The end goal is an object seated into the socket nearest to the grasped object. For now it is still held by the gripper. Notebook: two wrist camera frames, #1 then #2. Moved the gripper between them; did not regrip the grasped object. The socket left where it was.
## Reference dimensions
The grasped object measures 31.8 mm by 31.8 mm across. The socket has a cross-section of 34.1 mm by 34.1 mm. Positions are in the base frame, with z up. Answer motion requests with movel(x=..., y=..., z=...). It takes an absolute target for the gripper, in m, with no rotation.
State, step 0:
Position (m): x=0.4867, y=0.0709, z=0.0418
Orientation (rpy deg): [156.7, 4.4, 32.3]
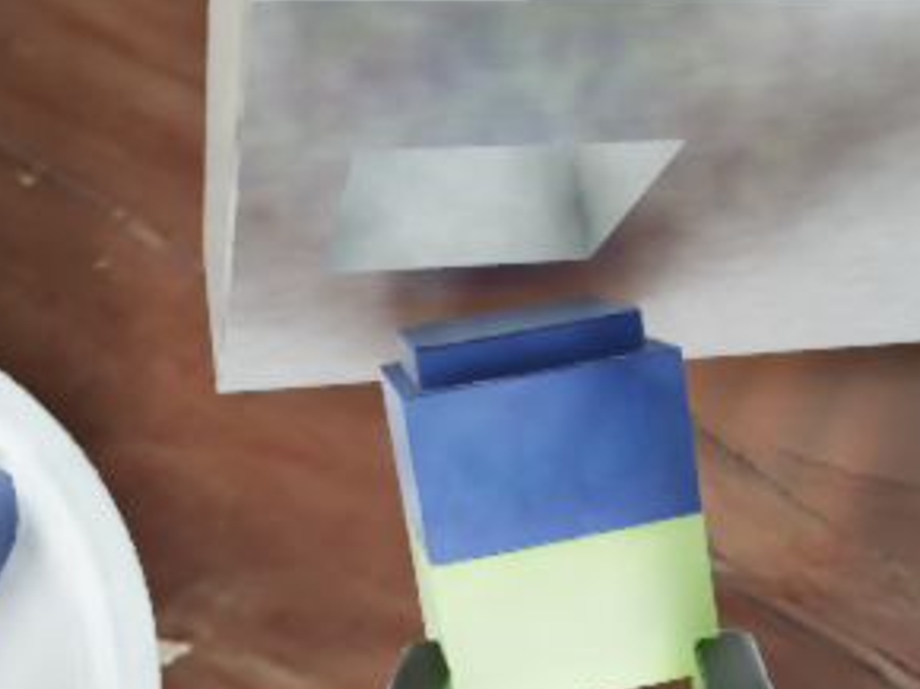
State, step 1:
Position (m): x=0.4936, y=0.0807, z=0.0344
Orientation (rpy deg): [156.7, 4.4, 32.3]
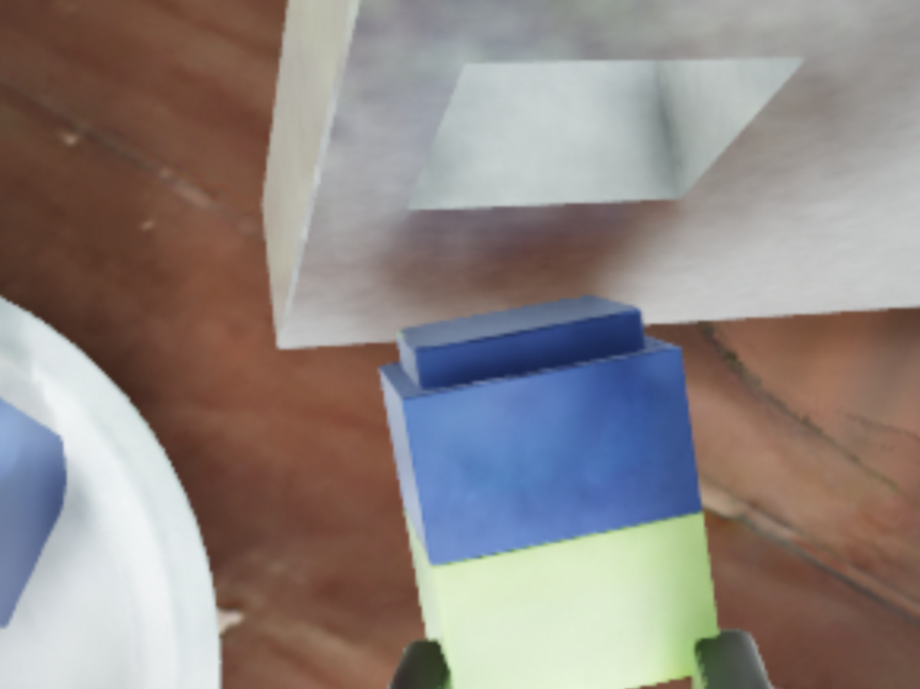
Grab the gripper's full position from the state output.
x=0.4936, y=0.0807, z=0.0344
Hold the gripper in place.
movel(x=0.4936, y=0.0807, z=0.0344)
